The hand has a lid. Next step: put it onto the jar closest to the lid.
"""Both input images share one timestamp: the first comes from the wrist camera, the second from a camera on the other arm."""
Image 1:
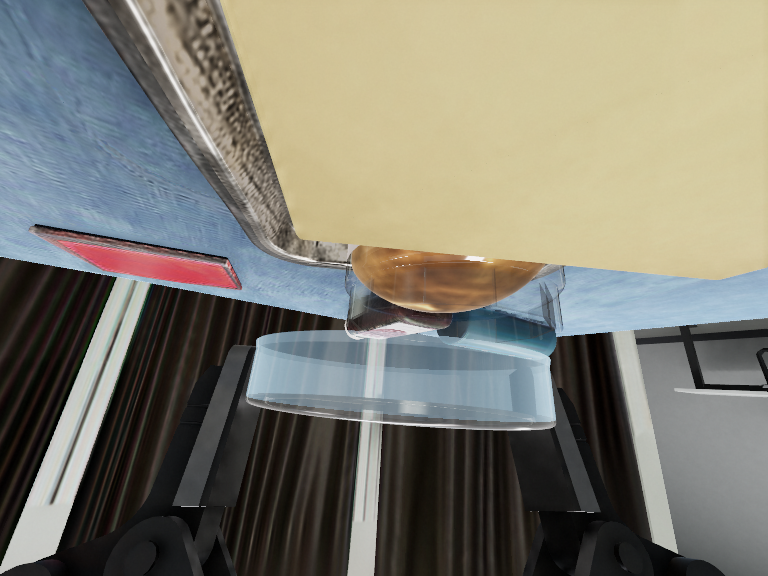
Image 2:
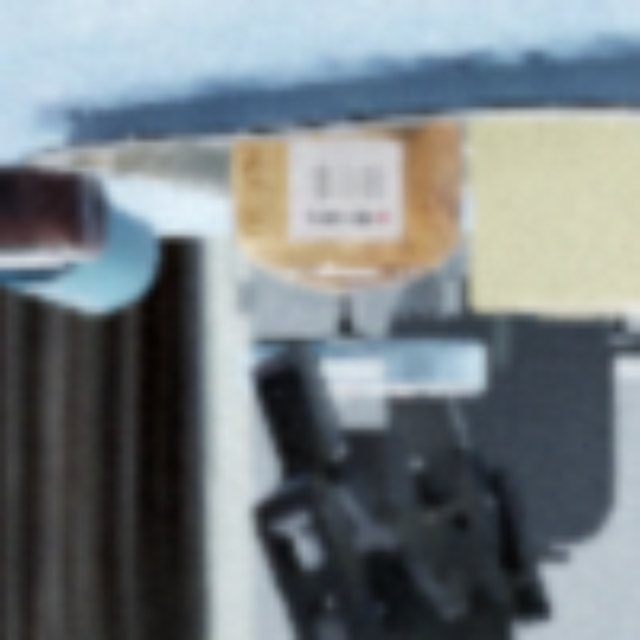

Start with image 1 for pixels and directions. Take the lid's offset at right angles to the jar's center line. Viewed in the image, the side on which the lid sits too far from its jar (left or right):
Left
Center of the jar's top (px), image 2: (346, 313)
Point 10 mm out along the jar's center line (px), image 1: (445, 355)
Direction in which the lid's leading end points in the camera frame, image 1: [0.07, -0.94, 0.34]
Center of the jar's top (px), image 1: (445, 329)
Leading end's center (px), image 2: (361, 349)
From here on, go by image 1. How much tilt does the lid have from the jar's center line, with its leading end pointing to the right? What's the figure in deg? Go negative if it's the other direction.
0
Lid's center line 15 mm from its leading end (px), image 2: (362, 393)
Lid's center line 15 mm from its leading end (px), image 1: (395, 409)
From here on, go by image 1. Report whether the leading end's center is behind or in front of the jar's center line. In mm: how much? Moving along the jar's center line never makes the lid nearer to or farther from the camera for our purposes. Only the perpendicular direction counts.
In front, 22.5 mm
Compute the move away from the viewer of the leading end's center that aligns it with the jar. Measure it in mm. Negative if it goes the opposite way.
22.5
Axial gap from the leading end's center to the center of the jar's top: 13.7 mm
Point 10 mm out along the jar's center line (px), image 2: (347, 342)
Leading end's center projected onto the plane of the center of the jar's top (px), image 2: (361, 309)
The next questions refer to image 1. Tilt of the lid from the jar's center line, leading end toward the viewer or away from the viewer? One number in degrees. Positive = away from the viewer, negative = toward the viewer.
1
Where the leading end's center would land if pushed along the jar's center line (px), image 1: (400, 315)
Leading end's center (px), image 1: (398, 357)
